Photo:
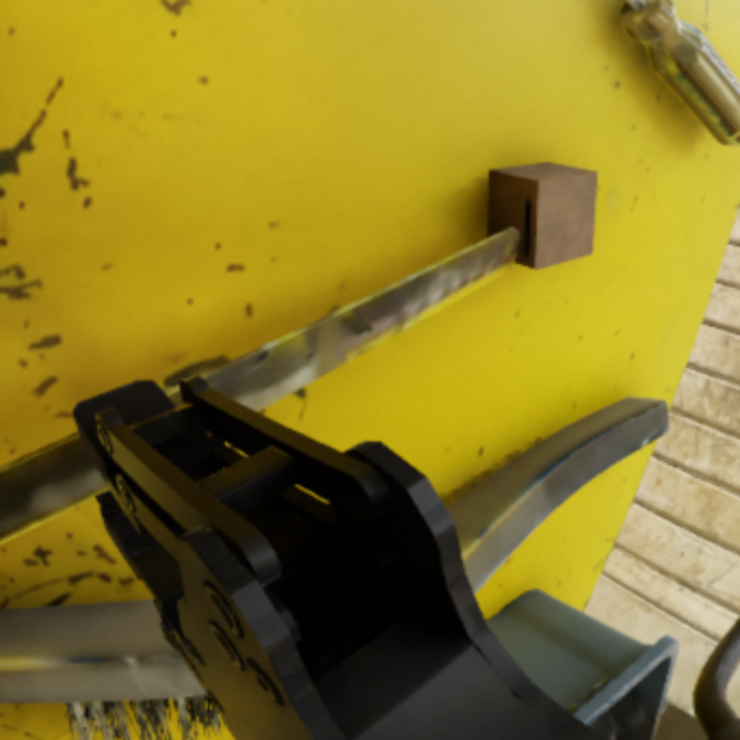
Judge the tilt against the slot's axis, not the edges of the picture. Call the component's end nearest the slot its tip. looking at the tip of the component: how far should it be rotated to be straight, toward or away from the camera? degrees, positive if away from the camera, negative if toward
-12.9°

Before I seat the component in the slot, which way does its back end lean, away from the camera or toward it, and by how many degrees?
Toward the camera, by 12.9 degrees.

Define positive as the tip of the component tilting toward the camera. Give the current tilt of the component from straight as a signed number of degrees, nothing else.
-12.9

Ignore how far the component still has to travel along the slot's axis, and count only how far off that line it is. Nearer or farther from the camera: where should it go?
nearer

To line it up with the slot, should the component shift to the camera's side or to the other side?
the camera's side

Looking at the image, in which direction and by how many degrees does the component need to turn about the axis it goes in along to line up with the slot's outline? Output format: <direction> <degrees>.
counterclockwise 11.1

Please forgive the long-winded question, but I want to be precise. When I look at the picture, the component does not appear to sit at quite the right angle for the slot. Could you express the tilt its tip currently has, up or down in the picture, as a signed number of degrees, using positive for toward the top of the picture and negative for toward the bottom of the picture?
+8.2°

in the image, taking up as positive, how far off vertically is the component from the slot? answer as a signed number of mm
-5.0 mm
